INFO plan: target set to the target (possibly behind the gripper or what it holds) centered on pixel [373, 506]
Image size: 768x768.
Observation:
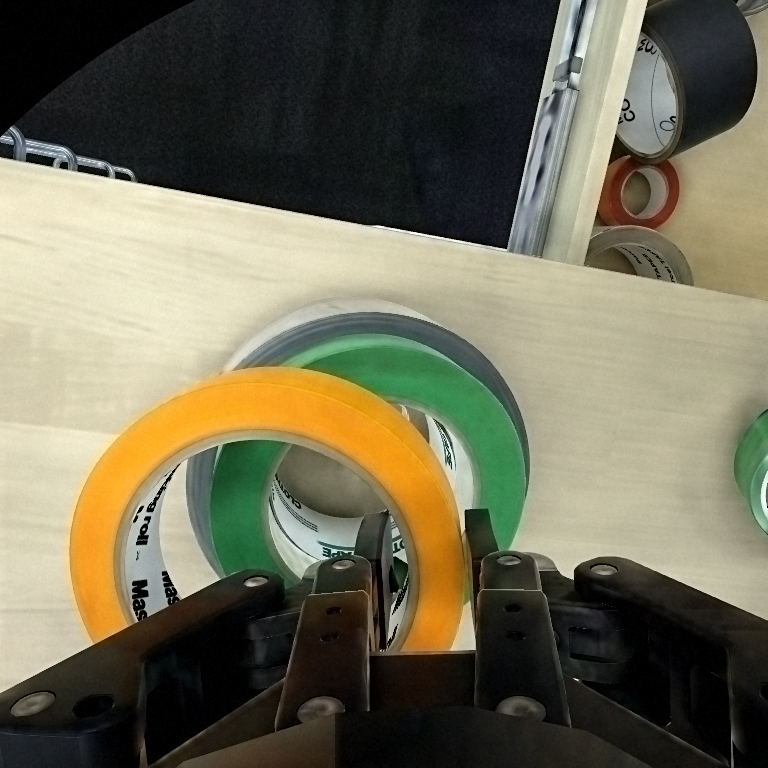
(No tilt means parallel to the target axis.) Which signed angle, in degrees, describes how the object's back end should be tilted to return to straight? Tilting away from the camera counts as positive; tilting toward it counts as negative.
+4°
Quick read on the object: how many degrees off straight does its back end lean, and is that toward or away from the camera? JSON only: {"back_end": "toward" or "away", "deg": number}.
{"back_end": "toward", "deg": 4}
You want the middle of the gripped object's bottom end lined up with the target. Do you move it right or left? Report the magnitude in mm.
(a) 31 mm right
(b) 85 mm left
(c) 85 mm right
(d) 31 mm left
a
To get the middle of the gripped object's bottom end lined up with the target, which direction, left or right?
right
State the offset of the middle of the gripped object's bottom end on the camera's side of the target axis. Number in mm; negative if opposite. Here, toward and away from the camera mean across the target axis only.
+12
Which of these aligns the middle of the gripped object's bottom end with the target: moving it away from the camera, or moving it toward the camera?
away
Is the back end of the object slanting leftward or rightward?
It slants leftward.
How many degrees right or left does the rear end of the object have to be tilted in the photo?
12° right.
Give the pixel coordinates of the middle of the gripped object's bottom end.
(283, 540)
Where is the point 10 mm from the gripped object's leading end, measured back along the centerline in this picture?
(276, 556)
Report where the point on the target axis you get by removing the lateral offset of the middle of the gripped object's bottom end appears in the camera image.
(390, 552)
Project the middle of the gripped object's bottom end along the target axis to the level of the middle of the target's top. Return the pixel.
(282, 494)
